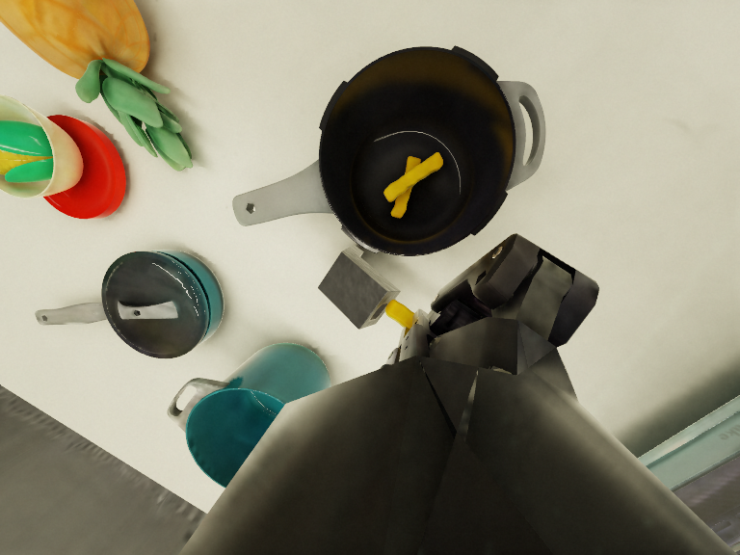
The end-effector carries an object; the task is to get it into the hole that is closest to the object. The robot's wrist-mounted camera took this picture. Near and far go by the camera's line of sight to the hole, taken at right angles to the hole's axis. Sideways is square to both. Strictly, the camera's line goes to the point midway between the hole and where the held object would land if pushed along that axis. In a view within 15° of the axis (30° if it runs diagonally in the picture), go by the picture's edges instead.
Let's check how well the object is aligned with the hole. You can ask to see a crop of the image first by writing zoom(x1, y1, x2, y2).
zoom(330, 260, 430, 360)
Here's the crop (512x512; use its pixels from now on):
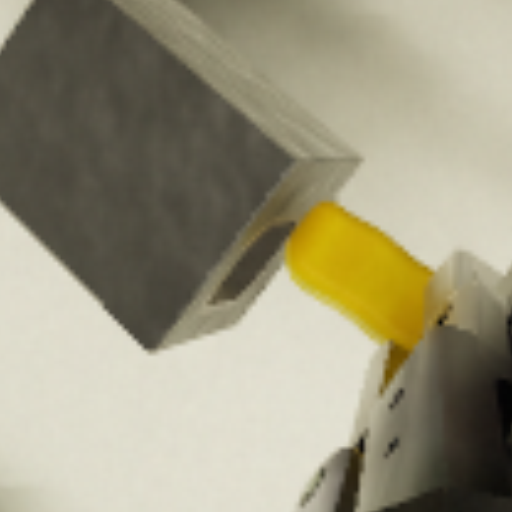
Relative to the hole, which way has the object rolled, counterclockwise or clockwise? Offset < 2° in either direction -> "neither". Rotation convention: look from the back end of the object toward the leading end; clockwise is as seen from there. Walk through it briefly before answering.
Across its leading end, its midline runs from [276, 250] to [318, 198]
Matched to the hole, that would run from [278, 250] to [316, 197]
So it's rolled about 25° clockwise
Final answer: clockwise
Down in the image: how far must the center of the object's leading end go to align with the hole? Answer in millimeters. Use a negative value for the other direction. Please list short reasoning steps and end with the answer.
Leading end at [297, 224], hole at [252, 263]
Gap along the axis ≈ 2.5 mm
Pushed straight in, it lands at [284, 213]
Its miss has a component of 58.5 px up in the image
Scale that way ≈ 6.84 px/mm
Offset = 58.5 / 6.84 = 8.6 mm
Final answer: 8.6
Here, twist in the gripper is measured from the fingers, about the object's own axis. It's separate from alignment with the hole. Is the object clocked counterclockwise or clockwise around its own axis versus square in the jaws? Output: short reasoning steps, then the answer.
Across its leading end, its midline runs from [276, 250] to [318, 198]
Square in the fingers, that would run from [278, 250] to [316, 197]
So it's rolled about 25° clockwise
Final answer: clockwise
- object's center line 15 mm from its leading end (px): [380, 290]
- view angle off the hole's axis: 76°
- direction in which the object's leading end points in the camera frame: [-0.76, -0.59, 0.27]
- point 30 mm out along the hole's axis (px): [407, 405]
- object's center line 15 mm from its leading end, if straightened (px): [376, 294]
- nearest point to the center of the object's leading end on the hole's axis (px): [264, 274]
